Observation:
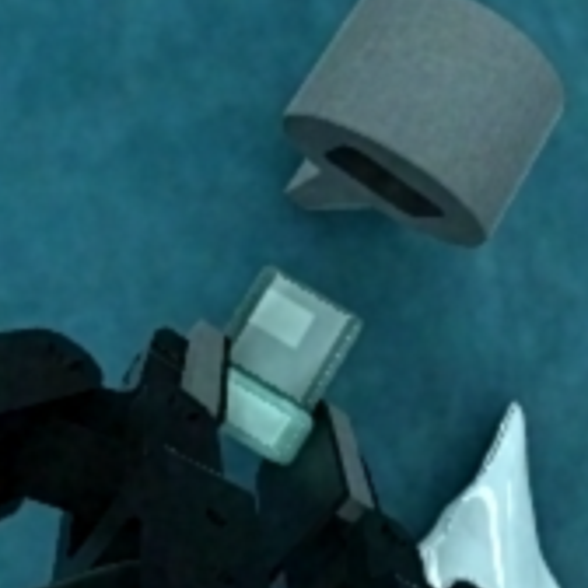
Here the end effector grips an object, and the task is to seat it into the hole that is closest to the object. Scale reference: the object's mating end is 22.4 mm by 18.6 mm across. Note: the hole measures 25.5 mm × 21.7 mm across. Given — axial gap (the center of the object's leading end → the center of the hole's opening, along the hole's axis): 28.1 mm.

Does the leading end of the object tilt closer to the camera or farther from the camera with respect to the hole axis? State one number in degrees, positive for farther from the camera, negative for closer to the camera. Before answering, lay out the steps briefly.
If it were straight, the object would be seen about 85° from end-on
It's seen about 81° from end-on
Its rear end leans 85 - 81 = 4° closer to the camera, so its leading end points farther from the camera
Final answer: 4

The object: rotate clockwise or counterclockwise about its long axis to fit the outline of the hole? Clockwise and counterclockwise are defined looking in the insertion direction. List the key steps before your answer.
Across its leading end, its midline runs from [266, 268] to [361, 325]
Matched to the hole, that would run from [267, 267] to [357, 326]
So it's rolled about 15° counterclockwise
Final answer: Clockwise

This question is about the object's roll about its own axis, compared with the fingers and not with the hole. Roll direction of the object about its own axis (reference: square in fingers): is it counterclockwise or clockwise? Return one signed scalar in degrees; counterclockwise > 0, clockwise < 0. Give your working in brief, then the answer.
Across its leading end, its midline runs from [266, 268] to [361, 325]
Square in the fingers, that would run from [267, 266] to [357, 326]
So it's rolled about 16° counterclockwise
Final answer: 16

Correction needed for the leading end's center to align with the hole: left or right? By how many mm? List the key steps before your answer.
Leading end at [313, 296], hole at [382, 183]
Gap along the axis ≈ 28.1 mm
Pushed straight in, it lands at [384, 181]
Its miss has a component of 0.6 px right
Scale that way ≈ 4.84 px/mm
Offset = 0.6 / 4.84 = 0.1 mm
Final answer: Left, 0.1 mm

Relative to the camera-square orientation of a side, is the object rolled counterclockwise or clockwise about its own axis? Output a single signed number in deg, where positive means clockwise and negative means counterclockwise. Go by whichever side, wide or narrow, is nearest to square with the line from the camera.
-1
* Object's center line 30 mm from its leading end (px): [236, 425]
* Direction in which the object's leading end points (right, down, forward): [0.51, -0.86, 0.05]
